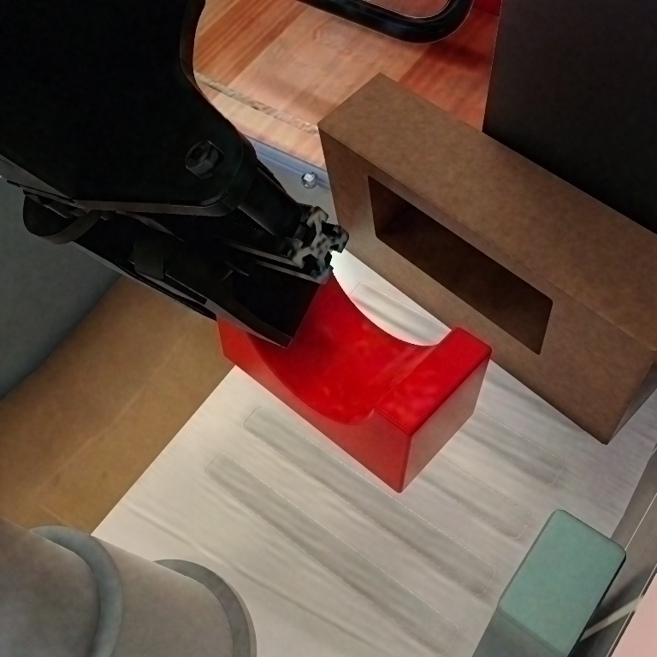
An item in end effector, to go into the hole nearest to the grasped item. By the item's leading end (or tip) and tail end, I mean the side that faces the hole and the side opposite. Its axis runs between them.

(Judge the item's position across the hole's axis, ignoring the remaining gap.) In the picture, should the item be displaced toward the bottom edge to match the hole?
Yes
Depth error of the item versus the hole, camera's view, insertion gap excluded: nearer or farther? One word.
nearer
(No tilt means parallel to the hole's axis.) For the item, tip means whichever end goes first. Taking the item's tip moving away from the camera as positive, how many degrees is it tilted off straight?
13°
